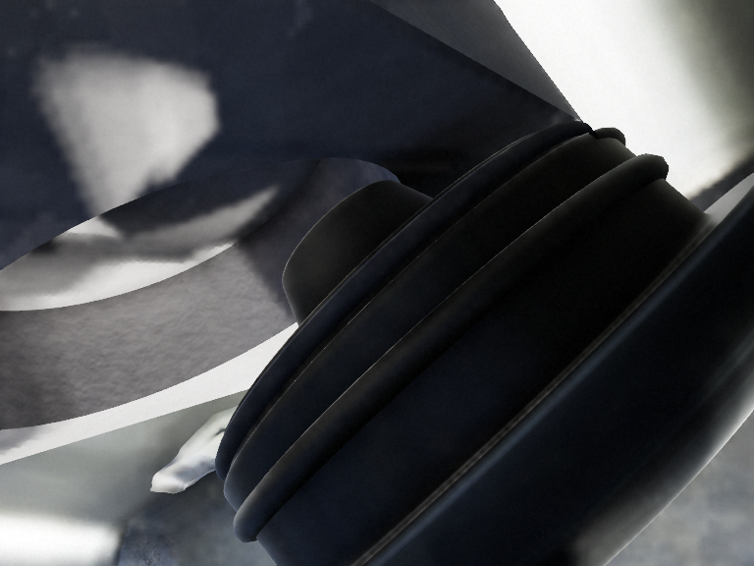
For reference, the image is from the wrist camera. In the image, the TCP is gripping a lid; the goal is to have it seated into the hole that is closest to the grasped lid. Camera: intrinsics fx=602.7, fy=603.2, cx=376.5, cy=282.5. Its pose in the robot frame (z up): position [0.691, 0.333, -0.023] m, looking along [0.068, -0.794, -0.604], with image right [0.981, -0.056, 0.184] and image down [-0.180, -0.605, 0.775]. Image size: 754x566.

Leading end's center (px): [341, 237]
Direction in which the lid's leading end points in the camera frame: [-0.67, -0.70, 0.24]
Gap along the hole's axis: 3 mm
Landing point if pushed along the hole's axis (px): [332, 221]
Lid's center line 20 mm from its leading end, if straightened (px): [405, 347]

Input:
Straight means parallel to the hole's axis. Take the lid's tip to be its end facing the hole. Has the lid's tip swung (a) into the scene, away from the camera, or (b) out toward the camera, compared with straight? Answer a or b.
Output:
a

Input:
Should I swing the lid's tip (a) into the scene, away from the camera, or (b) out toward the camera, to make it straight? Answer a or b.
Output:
b

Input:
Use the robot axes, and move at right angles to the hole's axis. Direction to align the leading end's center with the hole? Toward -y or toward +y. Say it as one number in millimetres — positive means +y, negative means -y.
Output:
-10

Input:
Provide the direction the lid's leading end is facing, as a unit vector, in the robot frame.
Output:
[-0.51, 0.27, -0.82]

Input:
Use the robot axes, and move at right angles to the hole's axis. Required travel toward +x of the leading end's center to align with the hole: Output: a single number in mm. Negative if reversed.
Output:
-24

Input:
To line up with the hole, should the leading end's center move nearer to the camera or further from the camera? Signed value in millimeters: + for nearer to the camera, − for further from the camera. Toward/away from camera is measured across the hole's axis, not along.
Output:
-8

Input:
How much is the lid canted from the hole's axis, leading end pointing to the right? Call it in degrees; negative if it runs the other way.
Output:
-12

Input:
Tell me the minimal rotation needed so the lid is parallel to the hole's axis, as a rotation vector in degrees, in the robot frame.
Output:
[2, -11, -5]
